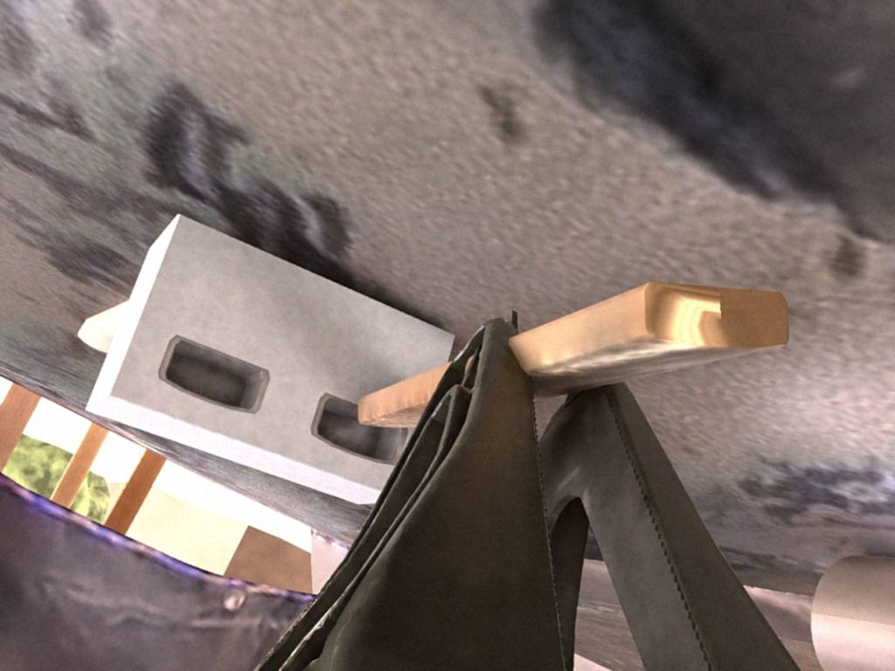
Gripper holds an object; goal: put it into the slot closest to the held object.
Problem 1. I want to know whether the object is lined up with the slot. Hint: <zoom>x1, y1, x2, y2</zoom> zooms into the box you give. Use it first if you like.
<zoom>270, 310, 490, 530</zoom>
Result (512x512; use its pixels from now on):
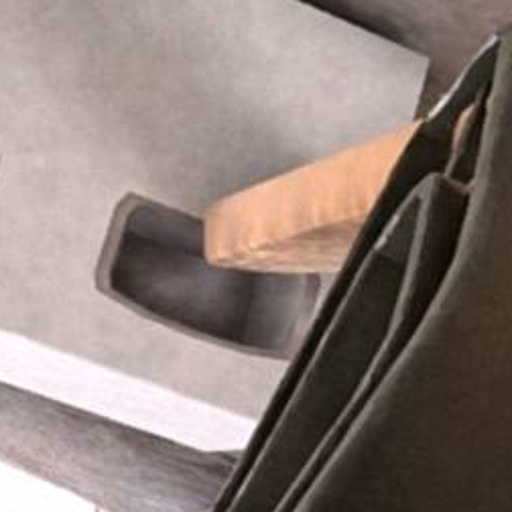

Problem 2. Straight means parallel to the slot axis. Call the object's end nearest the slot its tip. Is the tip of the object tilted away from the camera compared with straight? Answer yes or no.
yes

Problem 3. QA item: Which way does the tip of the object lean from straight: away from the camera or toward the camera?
The tip leans 9° away from the camera.

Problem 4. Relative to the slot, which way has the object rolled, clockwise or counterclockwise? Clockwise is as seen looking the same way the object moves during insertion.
Counterclockwise

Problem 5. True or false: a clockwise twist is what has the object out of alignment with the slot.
False

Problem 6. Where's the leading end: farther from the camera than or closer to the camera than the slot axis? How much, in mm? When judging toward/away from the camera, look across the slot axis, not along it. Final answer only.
7.5 mm farther

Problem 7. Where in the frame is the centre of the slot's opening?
x=209, y=282

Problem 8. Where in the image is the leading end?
x=286, y=239

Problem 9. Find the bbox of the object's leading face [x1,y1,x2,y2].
[203, 203, 366, 272]

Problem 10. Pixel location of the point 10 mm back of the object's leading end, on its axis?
x=319, y=229

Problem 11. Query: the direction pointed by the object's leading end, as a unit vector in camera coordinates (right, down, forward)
[-0.34, 0.16, 0.93]

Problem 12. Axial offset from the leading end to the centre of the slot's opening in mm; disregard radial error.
1.6 mm

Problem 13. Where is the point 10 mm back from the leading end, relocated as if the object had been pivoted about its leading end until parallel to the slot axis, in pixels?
x=335, y=227

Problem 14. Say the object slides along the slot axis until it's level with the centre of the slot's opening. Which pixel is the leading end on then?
x=278, y=241
